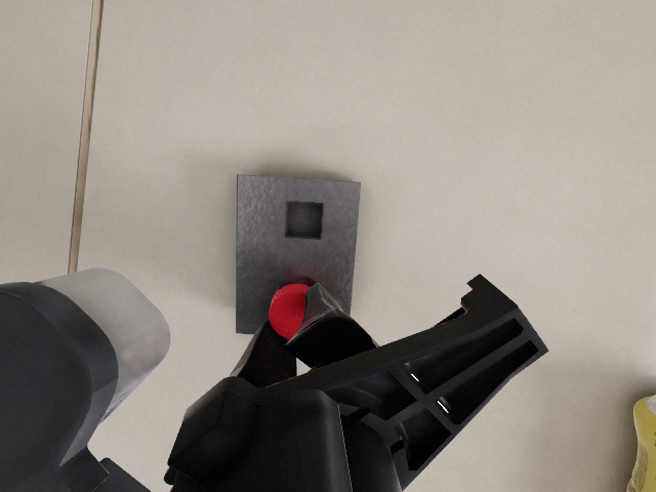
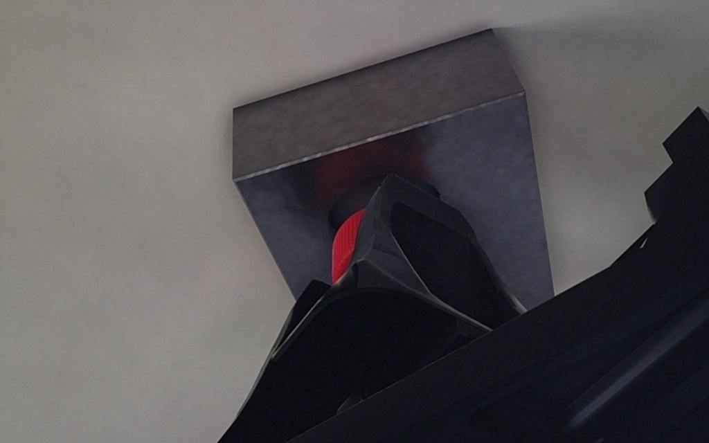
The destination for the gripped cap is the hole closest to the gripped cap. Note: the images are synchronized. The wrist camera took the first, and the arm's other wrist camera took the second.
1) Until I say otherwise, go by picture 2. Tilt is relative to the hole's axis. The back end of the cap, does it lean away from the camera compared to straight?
No
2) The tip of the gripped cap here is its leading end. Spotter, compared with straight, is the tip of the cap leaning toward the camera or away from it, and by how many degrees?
Away from the camera, 5°
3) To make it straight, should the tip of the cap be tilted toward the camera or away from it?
The tip should be tilted 5° toward the camera.
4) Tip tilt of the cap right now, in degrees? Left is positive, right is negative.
-6°
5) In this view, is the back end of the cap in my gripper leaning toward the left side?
Yes
